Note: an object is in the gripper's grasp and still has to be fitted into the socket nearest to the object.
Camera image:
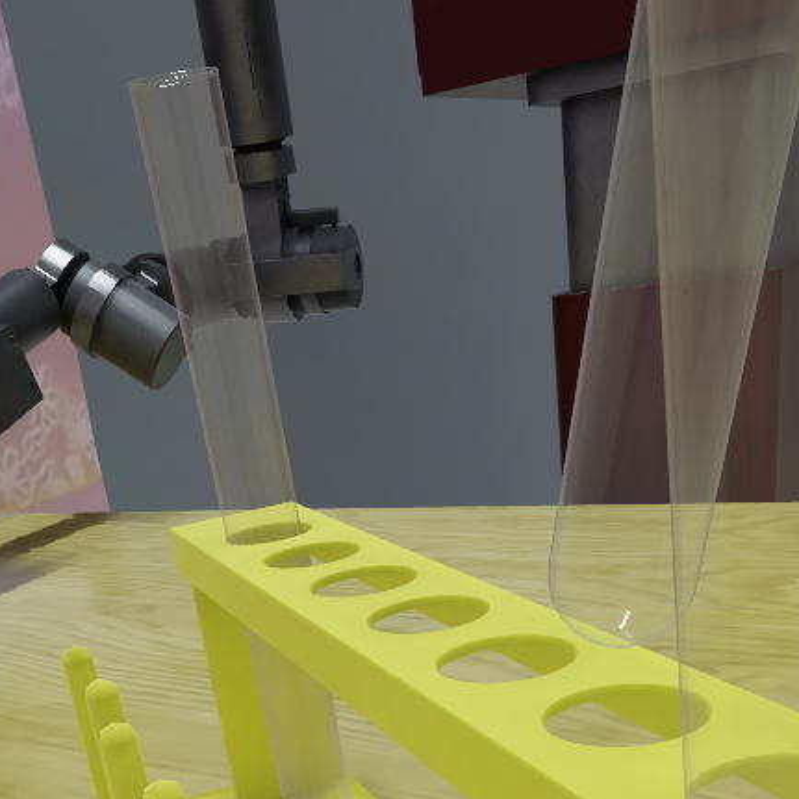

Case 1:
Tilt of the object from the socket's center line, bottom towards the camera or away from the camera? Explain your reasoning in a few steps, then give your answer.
If it were straight, the object would be seen about 71° from end-on
It's seen about 78° from end-on
Its back end leans 78 - 71 = 7° away from the camera, so its bottom points towards the camera
So: towards
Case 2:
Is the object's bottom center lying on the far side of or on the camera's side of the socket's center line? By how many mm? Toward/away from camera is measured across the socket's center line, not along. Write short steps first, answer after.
Bottom at [609, 645], socket at [625, 713]
Gap along the axis ≈ 10.0 mm
Pushed straight in, it lands at [612, 718]
Its miss has a component of 4.2 px towards the camera
Scale that way ≈ 2.85 px/mm
Offset = 4.2 / 2.85 = 1.5 mm
So: 1.5 mm to the camera's side
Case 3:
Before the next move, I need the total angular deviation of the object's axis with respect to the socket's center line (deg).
14
